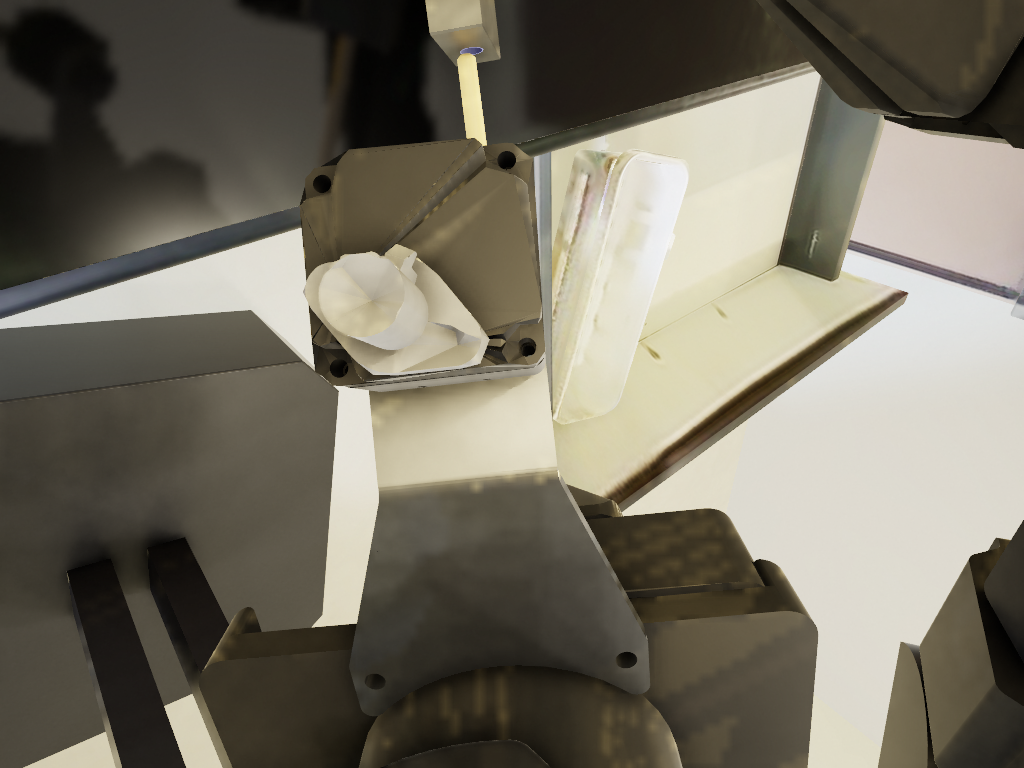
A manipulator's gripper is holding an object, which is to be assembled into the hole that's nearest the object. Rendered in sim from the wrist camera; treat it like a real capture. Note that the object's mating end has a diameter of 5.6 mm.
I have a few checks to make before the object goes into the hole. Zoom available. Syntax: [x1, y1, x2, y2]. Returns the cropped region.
[400, 0, 540, 140]
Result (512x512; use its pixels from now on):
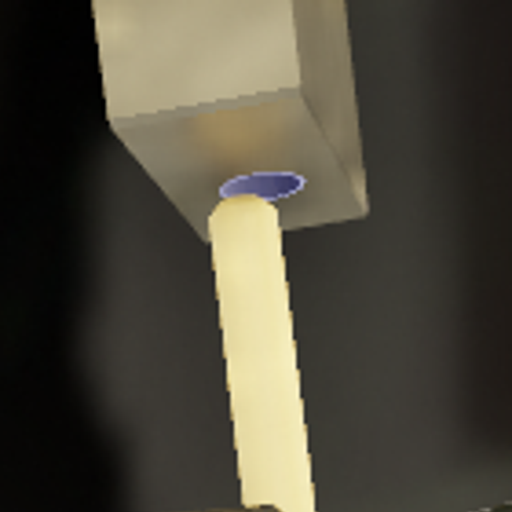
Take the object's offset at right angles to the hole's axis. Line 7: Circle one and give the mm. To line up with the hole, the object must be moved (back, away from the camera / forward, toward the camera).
Back, away from the camera, 3 mm
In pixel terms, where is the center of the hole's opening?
(261, 186)
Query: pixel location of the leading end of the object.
(241, 201)
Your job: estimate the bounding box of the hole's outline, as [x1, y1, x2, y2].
[223, 173, 300, 200]
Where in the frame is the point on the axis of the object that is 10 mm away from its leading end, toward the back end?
(257, 336)
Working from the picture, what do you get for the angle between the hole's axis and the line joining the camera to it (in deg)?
74°
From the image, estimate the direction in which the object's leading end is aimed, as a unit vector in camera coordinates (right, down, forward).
[-0.12, -0.97, -0.20]
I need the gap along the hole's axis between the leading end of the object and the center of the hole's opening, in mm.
2 mm
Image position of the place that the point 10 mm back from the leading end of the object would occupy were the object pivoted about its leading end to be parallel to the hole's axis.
(257, 336)
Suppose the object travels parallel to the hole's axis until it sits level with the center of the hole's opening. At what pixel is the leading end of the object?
(238, 176)
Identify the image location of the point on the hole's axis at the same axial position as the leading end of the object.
(264, 212)
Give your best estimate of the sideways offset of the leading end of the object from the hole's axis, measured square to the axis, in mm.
4 mm
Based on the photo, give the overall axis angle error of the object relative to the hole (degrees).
0°
